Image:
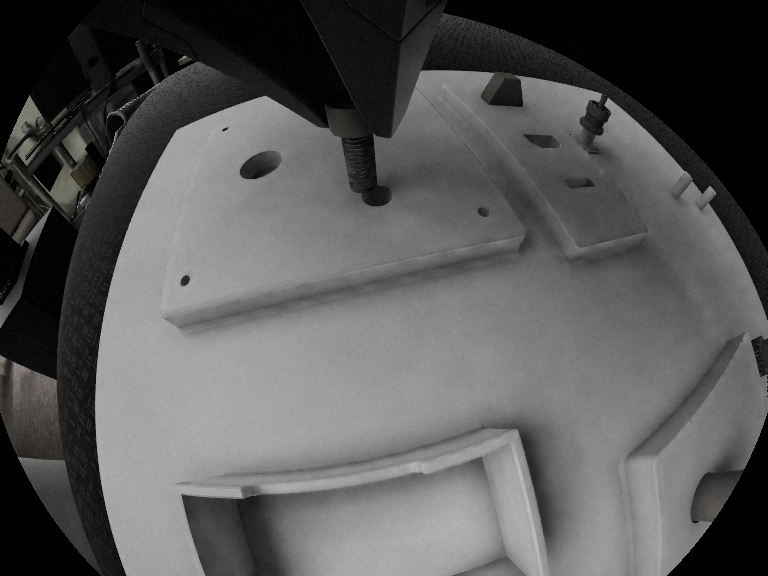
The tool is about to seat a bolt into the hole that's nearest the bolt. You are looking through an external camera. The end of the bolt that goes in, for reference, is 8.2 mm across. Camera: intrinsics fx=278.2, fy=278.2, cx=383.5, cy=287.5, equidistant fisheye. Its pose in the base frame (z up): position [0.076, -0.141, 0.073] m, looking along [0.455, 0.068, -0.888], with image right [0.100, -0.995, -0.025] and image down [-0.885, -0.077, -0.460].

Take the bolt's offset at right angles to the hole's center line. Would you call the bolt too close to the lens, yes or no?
No
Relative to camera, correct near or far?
Near
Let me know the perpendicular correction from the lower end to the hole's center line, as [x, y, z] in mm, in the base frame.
[-1.9, -4.1, 0.0]
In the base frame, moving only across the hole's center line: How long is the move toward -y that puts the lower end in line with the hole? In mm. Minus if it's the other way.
4
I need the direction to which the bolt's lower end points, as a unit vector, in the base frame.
[0.02, -0.01, -1.00]
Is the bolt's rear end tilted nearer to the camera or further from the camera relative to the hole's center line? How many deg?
nearer, 1 degree
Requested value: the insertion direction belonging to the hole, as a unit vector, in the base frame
[0.00, 0.00, -1.00]
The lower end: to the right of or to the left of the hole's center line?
left
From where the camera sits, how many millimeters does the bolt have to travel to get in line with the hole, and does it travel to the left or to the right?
4 mm, to the right
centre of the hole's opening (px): (377, 195)
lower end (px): (363, 184)
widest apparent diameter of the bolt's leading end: 28 px
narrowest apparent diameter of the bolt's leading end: 18 px
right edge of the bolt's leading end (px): (377, 182)
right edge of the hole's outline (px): (392, 194)
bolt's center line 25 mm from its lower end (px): (353, 109)
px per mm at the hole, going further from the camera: 2.3
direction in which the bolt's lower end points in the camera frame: [0.04, 0.44, 0.89]
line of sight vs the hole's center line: 47 degrees
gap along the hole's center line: 3 mm
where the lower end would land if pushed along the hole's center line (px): (364, 190)
